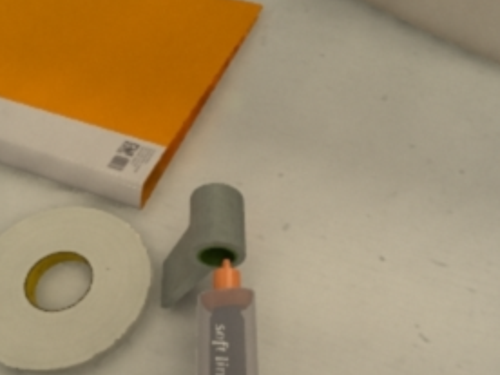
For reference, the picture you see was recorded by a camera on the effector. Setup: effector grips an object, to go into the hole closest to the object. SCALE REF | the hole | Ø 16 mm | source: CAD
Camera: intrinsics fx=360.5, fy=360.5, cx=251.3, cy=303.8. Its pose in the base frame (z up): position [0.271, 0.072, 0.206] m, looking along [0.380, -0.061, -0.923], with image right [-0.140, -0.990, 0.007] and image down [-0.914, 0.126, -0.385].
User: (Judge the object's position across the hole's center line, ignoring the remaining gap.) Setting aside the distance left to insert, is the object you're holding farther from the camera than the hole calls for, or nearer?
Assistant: Nearer

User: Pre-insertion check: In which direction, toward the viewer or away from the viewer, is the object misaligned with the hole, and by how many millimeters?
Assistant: Toward the viewer, 6 mm

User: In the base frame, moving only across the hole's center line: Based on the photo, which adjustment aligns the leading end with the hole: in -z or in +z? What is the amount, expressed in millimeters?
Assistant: -z, 6 mm

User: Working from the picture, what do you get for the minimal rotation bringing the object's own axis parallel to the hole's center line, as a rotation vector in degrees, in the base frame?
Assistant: [0, 2, 0]

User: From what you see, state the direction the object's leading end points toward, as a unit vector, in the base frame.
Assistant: [0.99, -0.10, 0.04]
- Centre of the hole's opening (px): (217, 257)
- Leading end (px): (226, 259)
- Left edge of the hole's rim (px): (199, 257)
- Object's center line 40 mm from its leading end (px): (227, 348)
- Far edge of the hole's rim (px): (217, 265)
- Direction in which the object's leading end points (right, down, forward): [-0.04, -0.94, 0.35]
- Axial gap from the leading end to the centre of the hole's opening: 5 mm
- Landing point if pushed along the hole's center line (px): (226, 250)
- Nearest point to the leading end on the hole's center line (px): (217, 265)
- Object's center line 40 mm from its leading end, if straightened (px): (228, 347)
